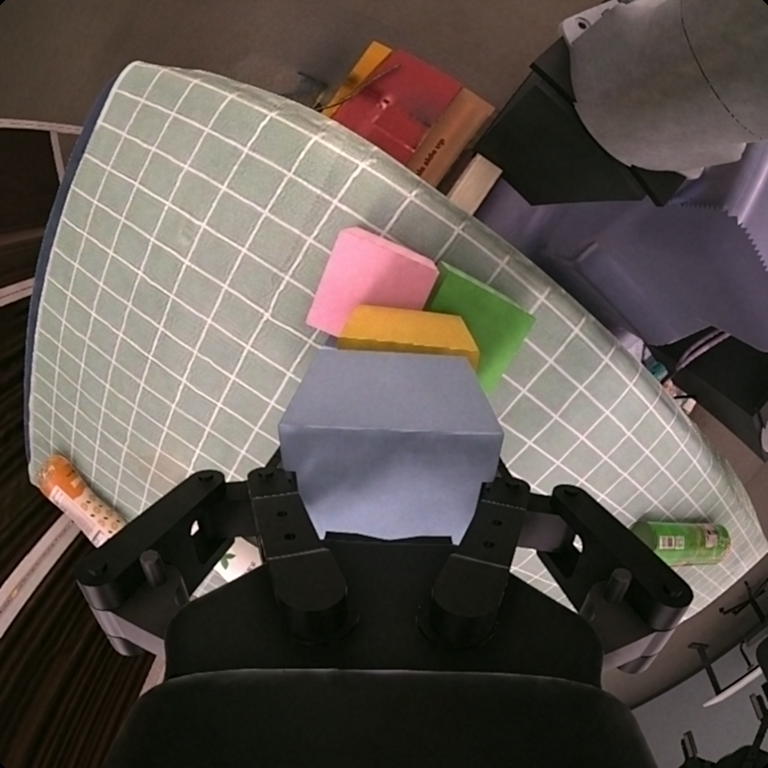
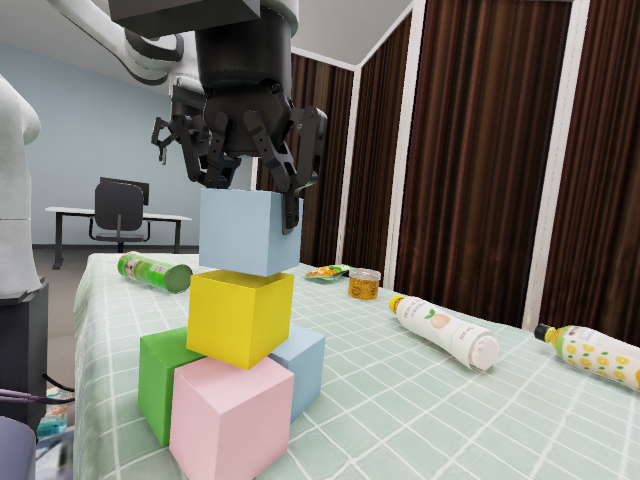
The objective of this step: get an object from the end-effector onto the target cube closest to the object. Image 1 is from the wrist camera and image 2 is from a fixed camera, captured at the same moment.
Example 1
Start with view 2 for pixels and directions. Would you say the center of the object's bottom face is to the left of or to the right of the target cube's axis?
right
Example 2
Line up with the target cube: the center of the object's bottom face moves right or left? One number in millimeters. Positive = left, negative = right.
5.0
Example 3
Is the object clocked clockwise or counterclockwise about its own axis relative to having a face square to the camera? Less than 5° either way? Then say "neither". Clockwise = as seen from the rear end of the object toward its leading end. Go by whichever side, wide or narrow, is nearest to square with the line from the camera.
clockwise
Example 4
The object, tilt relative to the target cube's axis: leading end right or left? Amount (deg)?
right, 1°
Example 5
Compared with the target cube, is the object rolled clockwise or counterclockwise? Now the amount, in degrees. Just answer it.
counterclockwise, 3°
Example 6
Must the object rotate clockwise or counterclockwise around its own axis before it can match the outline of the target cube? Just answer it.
clockwise
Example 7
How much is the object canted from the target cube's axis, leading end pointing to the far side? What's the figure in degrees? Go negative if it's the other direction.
0
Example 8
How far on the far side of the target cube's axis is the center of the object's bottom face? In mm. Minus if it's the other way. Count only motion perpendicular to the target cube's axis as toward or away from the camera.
-2.2
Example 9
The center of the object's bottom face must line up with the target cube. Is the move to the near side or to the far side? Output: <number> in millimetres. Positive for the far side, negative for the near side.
2.2
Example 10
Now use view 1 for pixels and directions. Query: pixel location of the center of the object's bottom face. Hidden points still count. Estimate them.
[390, 417]
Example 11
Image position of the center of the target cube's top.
[401, 407]
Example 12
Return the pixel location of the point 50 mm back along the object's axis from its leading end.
[388, 480]
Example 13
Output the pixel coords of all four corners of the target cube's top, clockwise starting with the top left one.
[336, 336], [480, 351], [455, 467], [332, 455]
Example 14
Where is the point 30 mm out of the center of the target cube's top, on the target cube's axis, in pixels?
[400, 439]
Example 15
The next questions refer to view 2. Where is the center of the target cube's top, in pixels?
[246, 274]
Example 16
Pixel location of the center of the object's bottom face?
[252, 266]
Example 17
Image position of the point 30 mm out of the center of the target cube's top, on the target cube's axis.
[249, 244]
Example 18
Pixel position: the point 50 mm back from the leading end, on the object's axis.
[255, 214]
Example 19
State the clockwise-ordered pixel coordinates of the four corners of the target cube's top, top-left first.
[190, 274], [240, 264], [295, 274], [256, 288]
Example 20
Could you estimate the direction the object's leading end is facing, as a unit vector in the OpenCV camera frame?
[-0.07, 0.99, 0.08]
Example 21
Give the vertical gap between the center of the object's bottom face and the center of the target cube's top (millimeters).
9.0 mm
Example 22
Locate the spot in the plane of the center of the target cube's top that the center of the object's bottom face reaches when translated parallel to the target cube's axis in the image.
[252, 275]
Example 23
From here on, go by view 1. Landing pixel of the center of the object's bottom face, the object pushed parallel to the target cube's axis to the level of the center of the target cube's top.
[390, 408]
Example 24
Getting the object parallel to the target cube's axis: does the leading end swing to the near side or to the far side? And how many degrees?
0°
